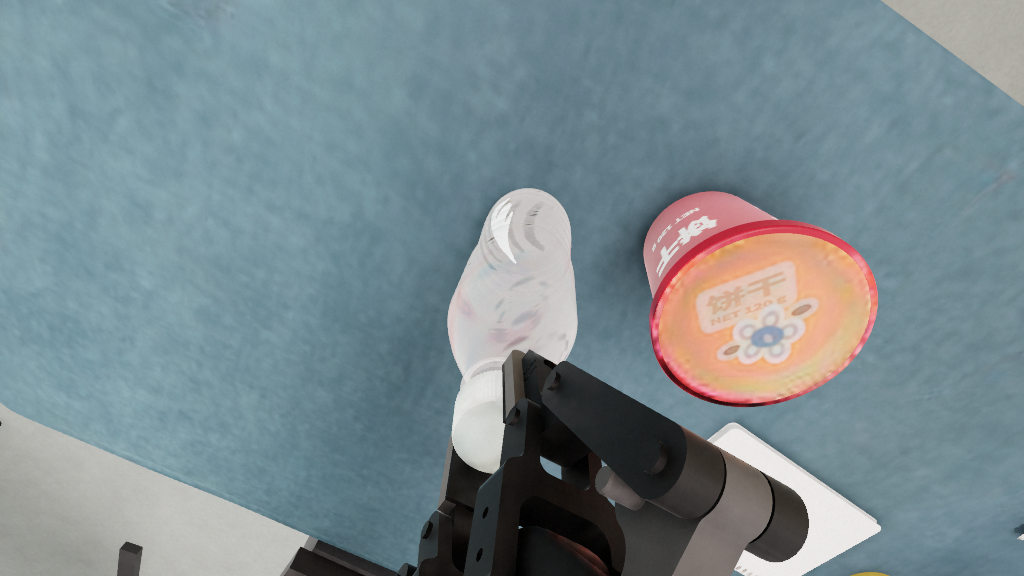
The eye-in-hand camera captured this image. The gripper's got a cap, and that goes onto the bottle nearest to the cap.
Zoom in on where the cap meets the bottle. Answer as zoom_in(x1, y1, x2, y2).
zoom_in(420, 320, 560, 460)
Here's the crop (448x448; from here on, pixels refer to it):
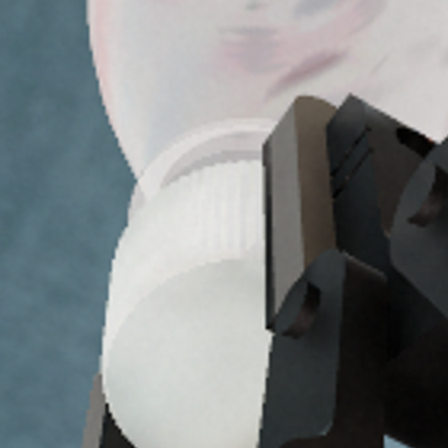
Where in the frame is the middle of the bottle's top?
(257, 235)
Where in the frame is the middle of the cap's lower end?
(252, 279)
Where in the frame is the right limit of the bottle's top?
(386, 257)
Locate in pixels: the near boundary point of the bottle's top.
(274, 129)
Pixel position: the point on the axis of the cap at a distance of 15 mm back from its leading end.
(252, 364)
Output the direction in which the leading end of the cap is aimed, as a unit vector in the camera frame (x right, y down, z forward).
[-0.03, -0.37, 0.93]
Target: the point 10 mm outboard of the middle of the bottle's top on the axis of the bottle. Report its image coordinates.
(247, 291)
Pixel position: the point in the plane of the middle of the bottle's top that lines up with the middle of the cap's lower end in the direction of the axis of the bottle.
(260, 232)
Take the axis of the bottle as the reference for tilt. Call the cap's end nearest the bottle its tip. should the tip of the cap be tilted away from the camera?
no
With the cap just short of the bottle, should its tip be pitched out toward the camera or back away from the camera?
Out toward the camera
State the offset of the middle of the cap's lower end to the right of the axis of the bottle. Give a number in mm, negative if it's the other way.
0
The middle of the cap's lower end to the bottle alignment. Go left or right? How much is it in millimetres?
0 mm
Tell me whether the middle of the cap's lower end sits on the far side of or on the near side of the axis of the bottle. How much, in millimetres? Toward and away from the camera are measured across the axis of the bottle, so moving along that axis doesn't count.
0 mm
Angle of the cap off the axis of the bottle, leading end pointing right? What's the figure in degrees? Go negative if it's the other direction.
-5.7
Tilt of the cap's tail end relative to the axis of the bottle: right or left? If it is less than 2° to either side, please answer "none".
right
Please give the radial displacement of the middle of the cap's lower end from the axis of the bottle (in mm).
1 mm
